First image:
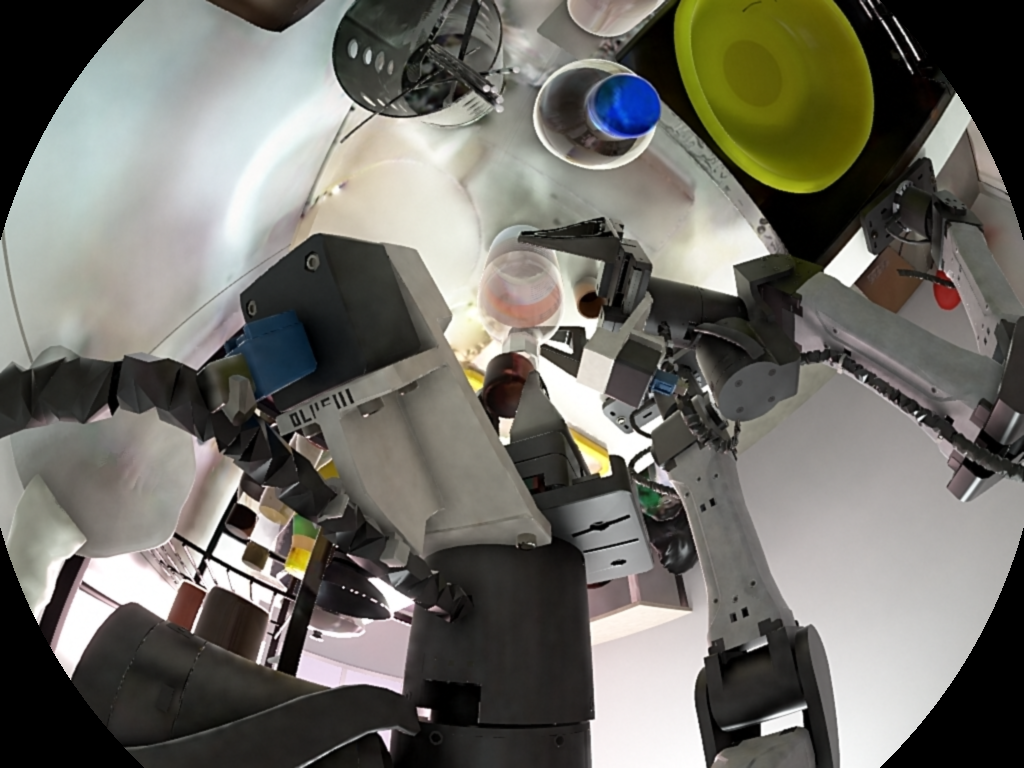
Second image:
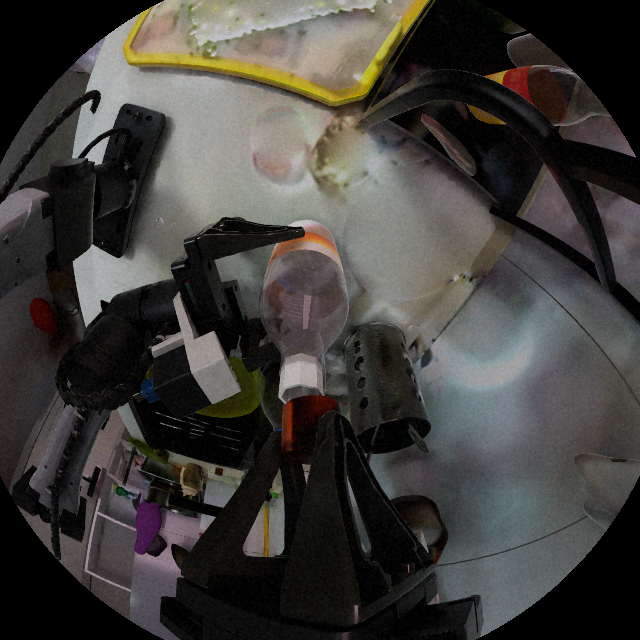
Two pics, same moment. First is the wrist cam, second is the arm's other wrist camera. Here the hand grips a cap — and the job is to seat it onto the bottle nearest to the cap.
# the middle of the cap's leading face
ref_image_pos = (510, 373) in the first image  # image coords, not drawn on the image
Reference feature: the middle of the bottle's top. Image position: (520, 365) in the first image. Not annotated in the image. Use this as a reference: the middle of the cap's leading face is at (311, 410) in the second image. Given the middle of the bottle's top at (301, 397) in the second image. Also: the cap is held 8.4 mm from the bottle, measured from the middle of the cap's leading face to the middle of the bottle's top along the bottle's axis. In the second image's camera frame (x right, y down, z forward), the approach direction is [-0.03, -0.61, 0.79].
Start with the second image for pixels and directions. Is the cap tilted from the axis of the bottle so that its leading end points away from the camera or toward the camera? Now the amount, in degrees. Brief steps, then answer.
Leading end at (311, 410)
20 mm back along its center line: (313, 449)
If it were straight, that would be at (312, 448)
The difference has a component of 0.5 px away from the camera
At about 0.84 px/mm, that's 0.5 / 0.84 = 0.6 mm
Its tail end leans asin(0.6 / 20) = 2° that way, so its leading end points toward the camera
Final answer: 2° toward
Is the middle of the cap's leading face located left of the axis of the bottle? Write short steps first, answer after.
Leading end at (311, 410), bottle at (301, 397)
Gap along the axis ≈ 8.4 mm
Pushed straight on, it lands at (311, 396)
Its miss has a component of 10.6 px right
Scale that way ≈ 2.01 px/mm
Offset = 10.6 / 2.01 = 5.3 mm
Final answer: No
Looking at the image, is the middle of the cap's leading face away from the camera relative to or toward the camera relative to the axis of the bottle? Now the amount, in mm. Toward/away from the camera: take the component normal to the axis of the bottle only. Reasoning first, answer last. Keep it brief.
The second image: leading end at (311, 410), bottle at (301, 397)
The first image: leading end at (510, 373), bottle at (520, 365)
Let g be the gap along the axis, d the offset away from the second image's camera, and s the offset to the right in the second image
s ≈ 5.2 mm
In the second image it looks 6.3 mm out along the axis: 0.83 g + 0.56 d - 0.01 s = 6.3
In the first image it looks 4.6 mm out along the axis: 0.58 g - 0.79 d - 0.2 s = 4.6
Solving: g = 8.3 mm, d = -1.0 mm
Final answer: 1.0 mm toward
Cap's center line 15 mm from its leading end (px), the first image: (508, 389)
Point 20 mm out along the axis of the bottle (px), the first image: (519, 387)
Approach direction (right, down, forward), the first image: [0.03, -0.62, 0.79]
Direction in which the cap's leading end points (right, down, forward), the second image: [-0.06, -0.64, 0.77]
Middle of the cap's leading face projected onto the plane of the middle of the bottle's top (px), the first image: (510, 364)
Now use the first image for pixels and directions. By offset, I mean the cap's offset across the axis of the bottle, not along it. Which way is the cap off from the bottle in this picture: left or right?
left
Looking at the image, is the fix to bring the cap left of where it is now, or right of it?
The fix is to bring it right.
